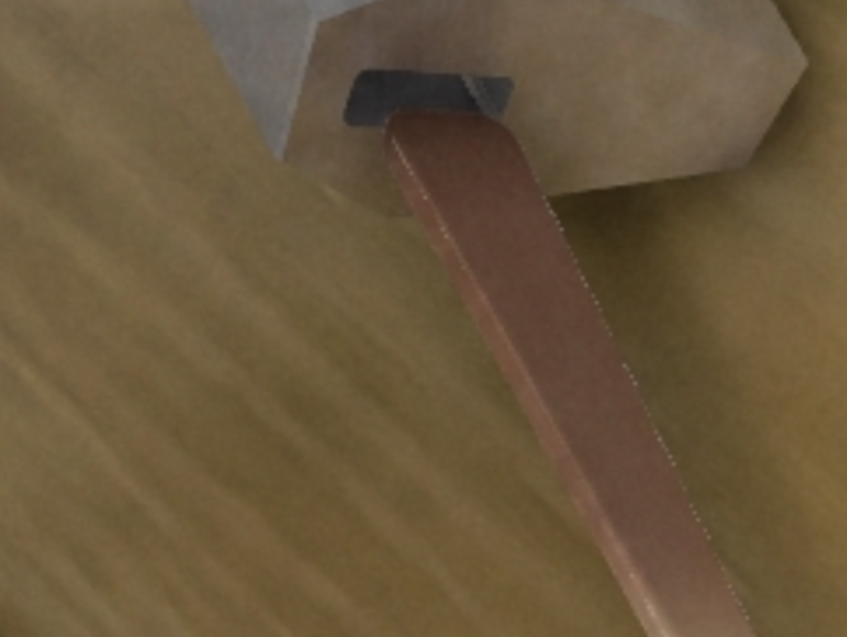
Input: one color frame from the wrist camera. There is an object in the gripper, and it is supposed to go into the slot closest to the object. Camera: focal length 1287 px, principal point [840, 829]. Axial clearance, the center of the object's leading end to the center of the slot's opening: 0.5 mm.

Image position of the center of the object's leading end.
[437, 119]

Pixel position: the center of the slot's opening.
[431, 101]

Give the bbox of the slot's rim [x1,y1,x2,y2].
[339, 67, 518, 131]

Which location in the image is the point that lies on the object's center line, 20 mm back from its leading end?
[542, 323]

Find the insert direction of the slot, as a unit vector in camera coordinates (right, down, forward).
[-0.49, -0.87, 0.09]

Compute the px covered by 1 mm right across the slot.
12.3

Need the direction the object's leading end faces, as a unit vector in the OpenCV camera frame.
[-0.46, -0.88, 0.12]

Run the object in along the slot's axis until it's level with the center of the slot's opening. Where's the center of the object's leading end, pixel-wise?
[435, 114]

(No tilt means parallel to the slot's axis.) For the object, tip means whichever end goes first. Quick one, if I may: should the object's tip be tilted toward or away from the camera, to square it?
Toward

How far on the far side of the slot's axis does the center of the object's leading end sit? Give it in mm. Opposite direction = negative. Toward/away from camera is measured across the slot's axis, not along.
+1.5

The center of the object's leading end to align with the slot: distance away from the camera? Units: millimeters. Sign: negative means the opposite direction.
-1.5

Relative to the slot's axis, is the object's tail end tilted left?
yes
